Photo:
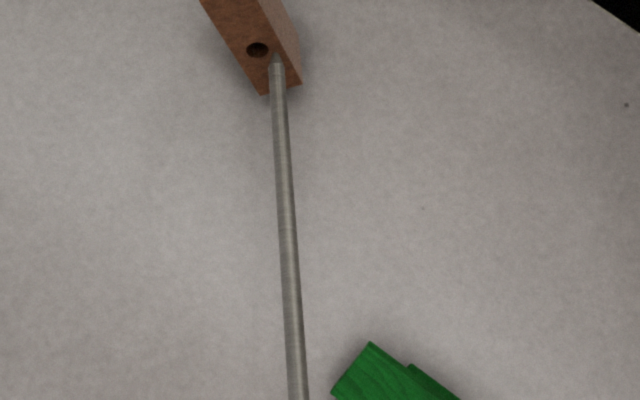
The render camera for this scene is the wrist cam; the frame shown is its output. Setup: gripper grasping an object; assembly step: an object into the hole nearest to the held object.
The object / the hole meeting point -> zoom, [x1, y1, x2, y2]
[220, 0, 340, 120]
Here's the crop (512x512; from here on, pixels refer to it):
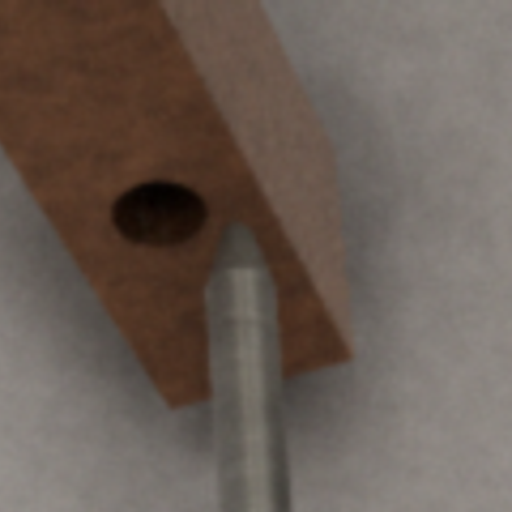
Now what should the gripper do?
Shift the object 7 mm left and 2 mm away from the camera. Then guide it straight in.
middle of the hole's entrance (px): (159,214)
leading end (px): (236,230)
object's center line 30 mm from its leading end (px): (254,501)
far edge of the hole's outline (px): (162,246)
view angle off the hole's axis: 48 degrees
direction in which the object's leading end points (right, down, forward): [-0.08, -0.85, 0.52]
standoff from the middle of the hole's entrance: 4 mm
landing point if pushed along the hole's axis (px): (234,196)
